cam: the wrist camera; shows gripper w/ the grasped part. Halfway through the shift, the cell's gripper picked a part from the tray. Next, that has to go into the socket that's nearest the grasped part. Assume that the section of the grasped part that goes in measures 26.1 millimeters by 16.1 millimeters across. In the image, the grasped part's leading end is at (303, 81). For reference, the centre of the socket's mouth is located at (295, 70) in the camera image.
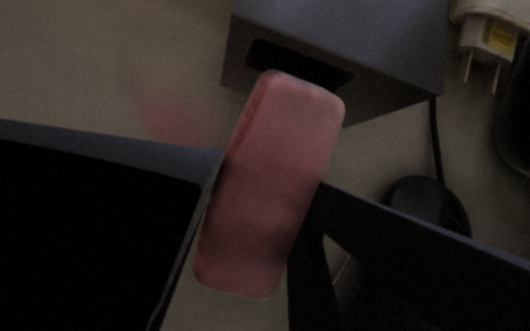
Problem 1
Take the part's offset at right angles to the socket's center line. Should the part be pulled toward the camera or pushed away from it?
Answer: pushed

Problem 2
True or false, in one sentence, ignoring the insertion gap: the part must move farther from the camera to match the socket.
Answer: True, it must move farther from the camera.

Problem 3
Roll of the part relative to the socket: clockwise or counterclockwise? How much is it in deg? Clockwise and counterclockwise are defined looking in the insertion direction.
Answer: Clockwise, 1 degree

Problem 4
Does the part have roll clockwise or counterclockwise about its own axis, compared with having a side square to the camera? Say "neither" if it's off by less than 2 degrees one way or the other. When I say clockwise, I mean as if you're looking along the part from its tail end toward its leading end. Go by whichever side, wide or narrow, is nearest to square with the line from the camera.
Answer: Clockwise

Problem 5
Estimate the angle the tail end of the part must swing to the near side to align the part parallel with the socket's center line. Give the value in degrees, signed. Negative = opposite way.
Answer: 29

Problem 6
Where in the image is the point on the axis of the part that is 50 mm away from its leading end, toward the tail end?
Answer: (241, 241)

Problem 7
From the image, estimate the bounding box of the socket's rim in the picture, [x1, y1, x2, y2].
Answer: [243, 35, 358, 95]

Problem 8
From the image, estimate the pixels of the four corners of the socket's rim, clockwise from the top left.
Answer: (253, 35), (358, 75), (327, 95), (243, 65)

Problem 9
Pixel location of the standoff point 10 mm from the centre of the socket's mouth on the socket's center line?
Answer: (287, 101)

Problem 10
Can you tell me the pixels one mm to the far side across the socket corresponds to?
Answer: 1.6

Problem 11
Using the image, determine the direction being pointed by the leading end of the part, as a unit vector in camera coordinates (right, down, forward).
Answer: [0.34, -0.93, -0.15]

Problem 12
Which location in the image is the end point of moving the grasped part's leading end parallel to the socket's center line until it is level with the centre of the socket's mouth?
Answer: (307, 65)
